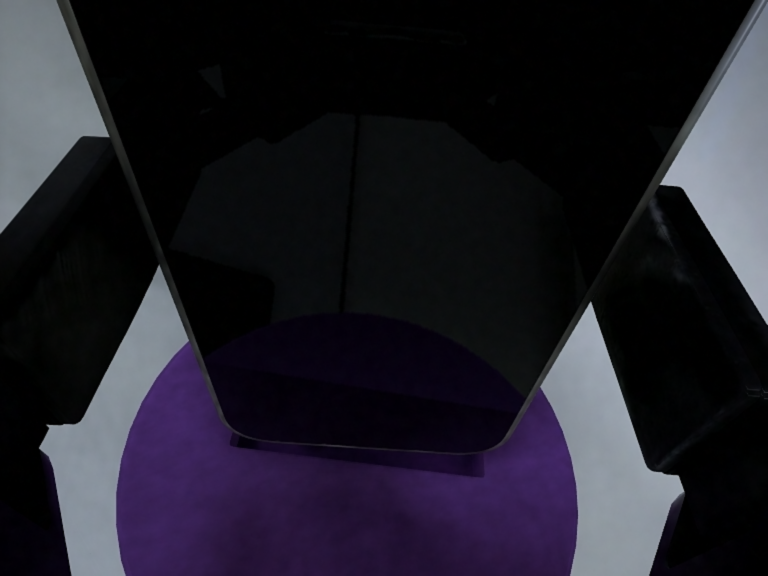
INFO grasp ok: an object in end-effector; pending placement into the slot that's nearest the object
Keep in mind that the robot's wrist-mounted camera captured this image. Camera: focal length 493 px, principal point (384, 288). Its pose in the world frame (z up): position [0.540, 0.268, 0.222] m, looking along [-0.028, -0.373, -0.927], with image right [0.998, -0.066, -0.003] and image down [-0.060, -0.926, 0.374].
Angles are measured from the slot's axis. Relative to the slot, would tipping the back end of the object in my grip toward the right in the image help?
Yes

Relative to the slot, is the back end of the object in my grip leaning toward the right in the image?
No

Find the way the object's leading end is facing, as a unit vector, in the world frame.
[-0.13, -0.89, -0.44]

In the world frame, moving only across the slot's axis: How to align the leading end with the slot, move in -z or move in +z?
-z

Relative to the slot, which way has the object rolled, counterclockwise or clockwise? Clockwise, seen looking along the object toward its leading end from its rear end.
Counterclockwise

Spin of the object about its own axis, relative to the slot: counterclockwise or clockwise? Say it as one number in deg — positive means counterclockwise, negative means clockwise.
2

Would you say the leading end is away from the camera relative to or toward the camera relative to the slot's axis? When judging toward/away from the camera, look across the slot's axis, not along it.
Toward

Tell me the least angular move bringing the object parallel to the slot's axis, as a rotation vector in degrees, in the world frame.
[1, 2, -4]
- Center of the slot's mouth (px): (360, 443)
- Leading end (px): (364, 433)
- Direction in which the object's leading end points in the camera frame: [-0.07, 0.66, 0.75]
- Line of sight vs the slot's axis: 24 degrees
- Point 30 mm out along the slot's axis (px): (373, 393)
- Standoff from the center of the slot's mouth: 13.5 mm
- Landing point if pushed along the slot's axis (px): (359, 453)
